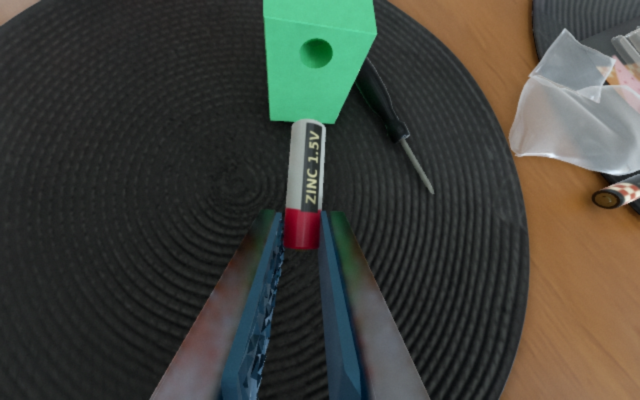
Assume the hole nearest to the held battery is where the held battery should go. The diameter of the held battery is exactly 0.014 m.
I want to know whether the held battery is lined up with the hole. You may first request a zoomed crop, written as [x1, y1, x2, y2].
[210, 0, 500, 290]
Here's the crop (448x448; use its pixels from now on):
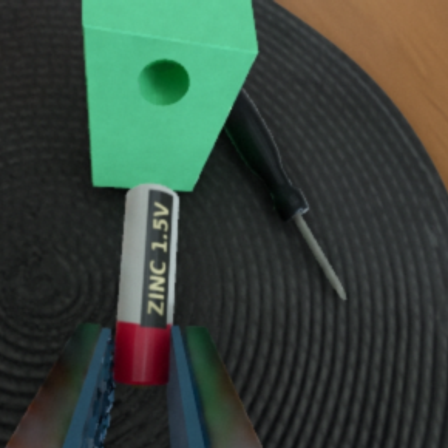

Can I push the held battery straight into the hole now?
Not yet. Swing the held battery's back end 7° right, pivoting on its leading end. Shift the held battery 5.0 mm right and 1.7 mm toward the camera. Then slide it straight in.

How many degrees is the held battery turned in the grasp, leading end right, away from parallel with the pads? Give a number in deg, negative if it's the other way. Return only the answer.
2
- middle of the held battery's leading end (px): (152, 195)
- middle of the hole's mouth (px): (163, 84)
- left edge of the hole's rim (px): (137, 86)
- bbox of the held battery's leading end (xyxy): [126, 180, 178, 207]
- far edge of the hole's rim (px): (164, 105)
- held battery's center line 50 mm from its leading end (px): (140, 385)

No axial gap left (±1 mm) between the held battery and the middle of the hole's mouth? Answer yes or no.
no
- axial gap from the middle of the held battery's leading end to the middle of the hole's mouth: 33.1 mm
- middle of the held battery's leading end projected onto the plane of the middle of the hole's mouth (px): (146, 90)
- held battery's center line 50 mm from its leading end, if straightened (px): (164, 385)
